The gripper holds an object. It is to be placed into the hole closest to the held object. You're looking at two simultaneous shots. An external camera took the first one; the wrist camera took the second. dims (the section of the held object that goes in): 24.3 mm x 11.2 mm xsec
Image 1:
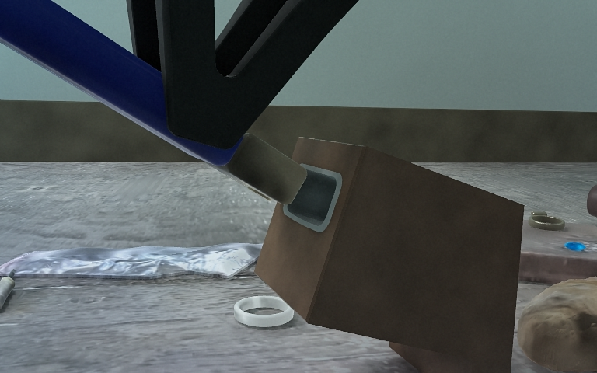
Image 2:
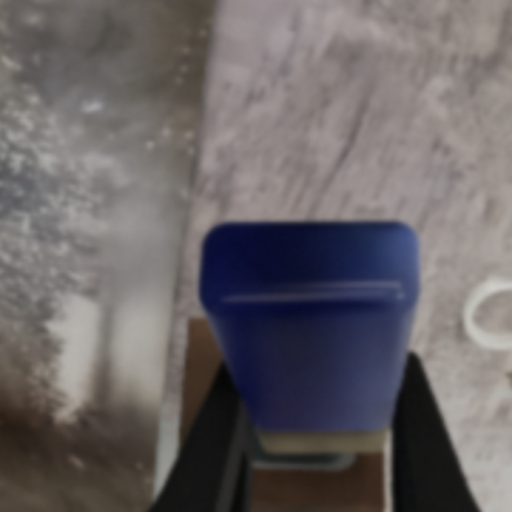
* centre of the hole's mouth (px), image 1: (309, 195)
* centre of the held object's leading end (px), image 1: (281, 184)
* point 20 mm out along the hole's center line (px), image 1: (235, 172)
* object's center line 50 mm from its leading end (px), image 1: (106, 75)
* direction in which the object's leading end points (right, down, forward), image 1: [0.75, 0.47, 0.47]
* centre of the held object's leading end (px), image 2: (324, 426)
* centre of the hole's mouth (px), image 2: (278, 433)
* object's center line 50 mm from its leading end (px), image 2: (322, 343)
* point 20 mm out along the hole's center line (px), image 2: (284, 385)
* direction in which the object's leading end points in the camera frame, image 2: [0.02, 0.38, 0.93]
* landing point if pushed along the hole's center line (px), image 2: (322, 437)
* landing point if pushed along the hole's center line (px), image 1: (298, 189)
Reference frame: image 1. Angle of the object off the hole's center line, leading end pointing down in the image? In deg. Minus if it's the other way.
12
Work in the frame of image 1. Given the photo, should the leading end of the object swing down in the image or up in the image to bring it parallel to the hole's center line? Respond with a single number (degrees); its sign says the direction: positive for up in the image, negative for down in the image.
12
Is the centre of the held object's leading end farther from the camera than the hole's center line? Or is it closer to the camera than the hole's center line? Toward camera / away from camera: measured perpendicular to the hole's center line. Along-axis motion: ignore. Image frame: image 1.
farther
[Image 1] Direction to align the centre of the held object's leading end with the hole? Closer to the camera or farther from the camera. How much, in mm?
closer, 9 mm
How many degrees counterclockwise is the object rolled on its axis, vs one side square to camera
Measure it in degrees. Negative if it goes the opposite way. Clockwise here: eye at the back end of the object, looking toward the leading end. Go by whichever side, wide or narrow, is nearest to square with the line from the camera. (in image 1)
5
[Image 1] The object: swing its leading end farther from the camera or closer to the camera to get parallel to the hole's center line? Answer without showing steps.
closer
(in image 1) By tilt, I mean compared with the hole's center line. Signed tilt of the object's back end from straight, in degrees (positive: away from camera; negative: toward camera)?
-6°
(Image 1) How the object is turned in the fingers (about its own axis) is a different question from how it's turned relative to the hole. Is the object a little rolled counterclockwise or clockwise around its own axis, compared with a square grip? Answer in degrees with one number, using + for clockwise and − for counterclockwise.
-1
